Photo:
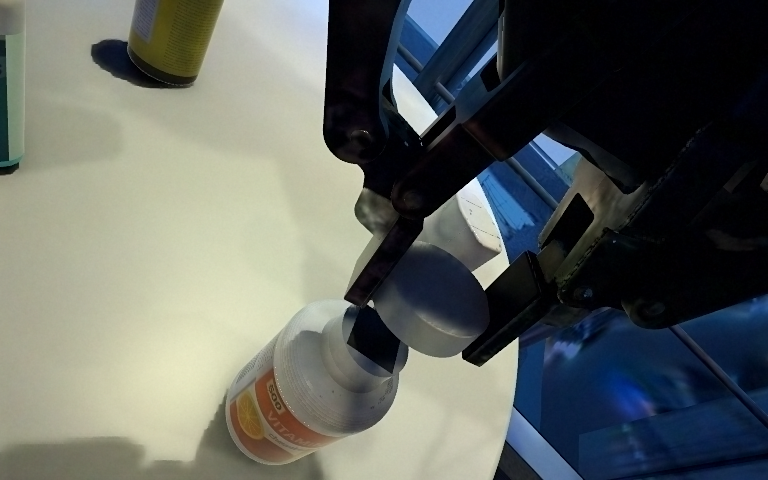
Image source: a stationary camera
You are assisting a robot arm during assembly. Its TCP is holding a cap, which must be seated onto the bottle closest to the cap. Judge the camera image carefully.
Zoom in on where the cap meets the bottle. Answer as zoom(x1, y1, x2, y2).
zoom(290, 200, 520, 430)
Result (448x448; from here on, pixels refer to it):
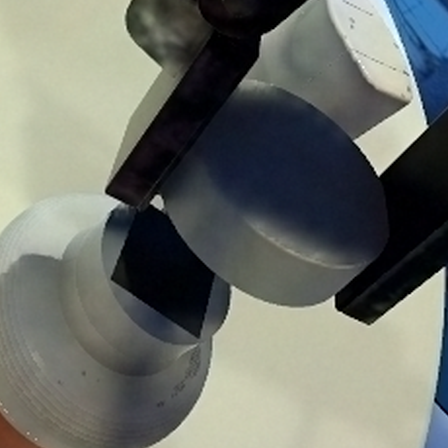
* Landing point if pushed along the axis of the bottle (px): (175, 262)
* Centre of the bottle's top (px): (169, 265)

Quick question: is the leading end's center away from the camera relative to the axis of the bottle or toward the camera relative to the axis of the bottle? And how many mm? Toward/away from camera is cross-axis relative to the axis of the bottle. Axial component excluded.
Away, 2 mm

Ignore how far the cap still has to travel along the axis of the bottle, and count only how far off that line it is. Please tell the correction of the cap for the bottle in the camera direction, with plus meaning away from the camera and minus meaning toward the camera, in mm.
-2 mm
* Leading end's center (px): (257, 204)

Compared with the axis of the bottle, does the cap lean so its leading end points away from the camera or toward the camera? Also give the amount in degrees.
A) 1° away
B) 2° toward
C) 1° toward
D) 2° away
D
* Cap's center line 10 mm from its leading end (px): (288, 170)
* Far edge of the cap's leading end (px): (308, 168)
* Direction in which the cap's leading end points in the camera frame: [-0.46, 0.69, 0.56]
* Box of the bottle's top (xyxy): [102, 193, 230, 346]
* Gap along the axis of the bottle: 25 mm
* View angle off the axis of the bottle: 44°
